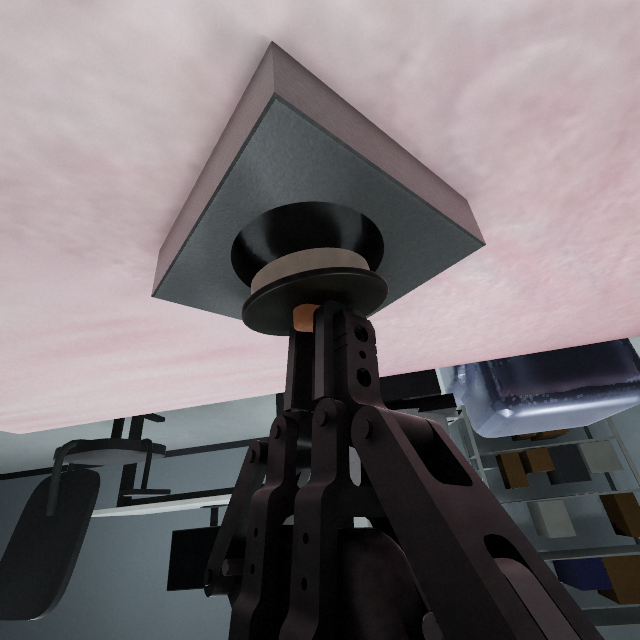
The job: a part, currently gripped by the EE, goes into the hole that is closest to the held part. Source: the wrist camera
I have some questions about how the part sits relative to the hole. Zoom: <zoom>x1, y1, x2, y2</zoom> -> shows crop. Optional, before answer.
<zoom>160, 40, 450, 330</zoom>
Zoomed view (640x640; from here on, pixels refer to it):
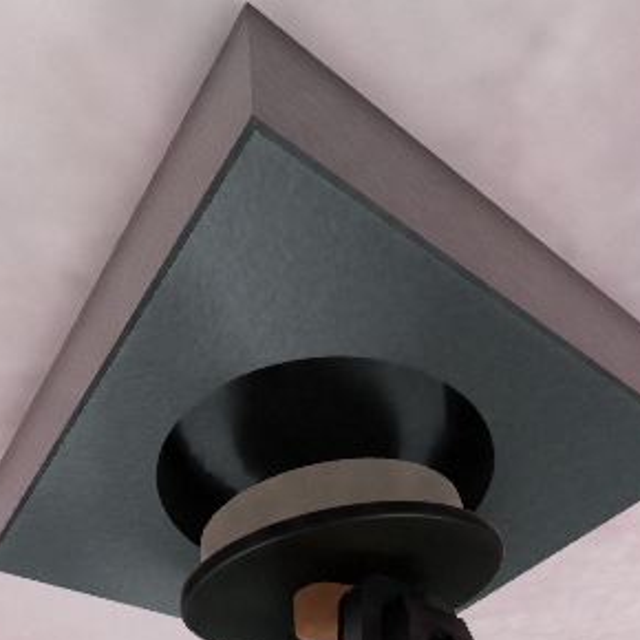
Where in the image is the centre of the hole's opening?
(328, 488)
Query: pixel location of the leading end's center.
(331, 530)
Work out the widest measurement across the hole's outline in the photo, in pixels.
338
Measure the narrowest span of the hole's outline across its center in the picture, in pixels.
220
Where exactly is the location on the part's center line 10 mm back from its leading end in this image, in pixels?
(341, 578)
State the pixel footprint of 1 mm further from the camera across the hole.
3.5
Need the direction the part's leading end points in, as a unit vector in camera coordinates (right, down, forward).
[-0.19, -0.92, 0.35]
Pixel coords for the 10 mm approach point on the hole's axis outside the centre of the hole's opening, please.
(332, 533)
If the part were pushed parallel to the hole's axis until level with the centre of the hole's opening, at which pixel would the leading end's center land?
(329, 511)
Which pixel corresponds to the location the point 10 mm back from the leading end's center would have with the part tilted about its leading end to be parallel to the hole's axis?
(336, 575)
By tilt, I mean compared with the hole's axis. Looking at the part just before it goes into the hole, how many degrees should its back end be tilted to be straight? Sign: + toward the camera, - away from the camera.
+9°
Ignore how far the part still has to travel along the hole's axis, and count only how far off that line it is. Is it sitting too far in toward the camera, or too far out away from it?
Too far out away from it
